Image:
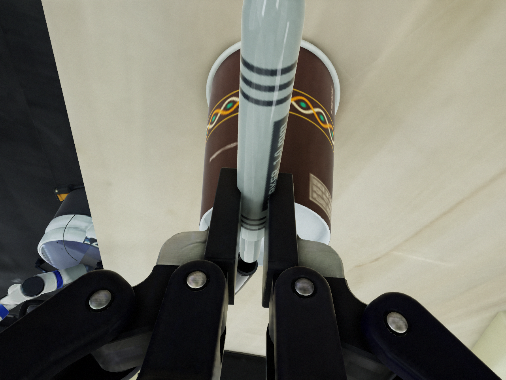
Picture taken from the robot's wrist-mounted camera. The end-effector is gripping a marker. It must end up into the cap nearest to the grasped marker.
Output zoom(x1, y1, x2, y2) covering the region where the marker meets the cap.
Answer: zoom(200, 190, 300, 290)
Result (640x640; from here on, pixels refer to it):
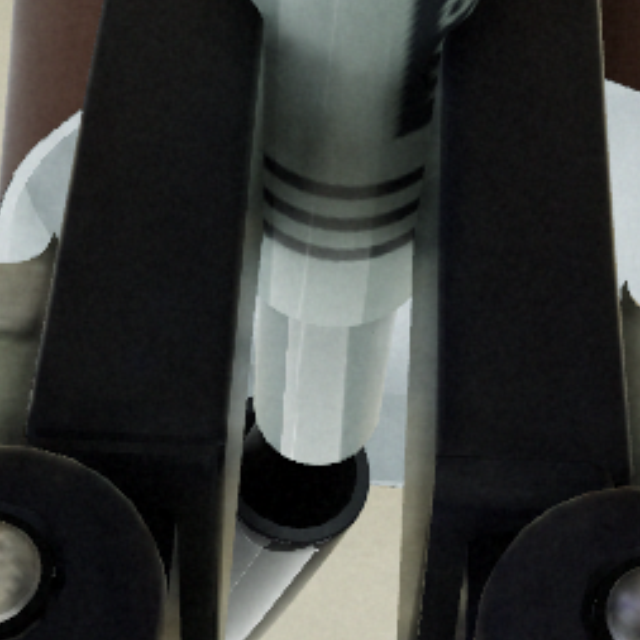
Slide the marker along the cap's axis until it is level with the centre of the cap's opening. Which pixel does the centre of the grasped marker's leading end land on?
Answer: (267, 477)
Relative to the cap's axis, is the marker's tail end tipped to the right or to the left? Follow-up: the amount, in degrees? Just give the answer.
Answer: left, 15°
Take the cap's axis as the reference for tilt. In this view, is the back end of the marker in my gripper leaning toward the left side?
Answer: Yes
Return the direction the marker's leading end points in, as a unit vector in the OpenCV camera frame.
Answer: [-0.05, 0.56, 0.83]
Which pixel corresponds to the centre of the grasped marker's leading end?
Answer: (317, 404)
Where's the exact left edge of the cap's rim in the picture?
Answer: (226, 454)
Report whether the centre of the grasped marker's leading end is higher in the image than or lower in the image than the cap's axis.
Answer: lower
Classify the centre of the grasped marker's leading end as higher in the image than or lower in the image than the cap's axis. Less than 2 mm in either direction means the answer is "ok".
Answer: ok
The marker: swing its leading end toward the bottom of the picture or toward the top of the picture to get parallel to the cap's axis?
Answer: down
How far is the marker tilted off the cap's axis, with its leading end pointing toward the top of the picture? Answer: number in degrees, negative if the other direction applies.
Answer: 4
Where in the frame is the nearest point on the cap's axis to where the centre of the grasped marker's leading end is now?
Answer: (343, 390)
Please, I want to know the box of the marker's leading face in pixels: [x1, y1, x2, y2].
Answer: [253, 345, 380, 465]
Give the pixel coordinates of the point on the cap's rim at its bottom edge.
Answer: (291, 528)
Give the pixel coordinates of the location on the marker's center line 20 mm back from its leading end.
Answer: (329, 280)
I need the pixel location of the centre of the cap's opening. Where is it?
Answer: (292, 463)
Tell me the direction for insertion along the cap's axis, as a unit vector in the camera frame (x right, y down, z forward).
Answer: [-0.30, 0.59, 0.75]
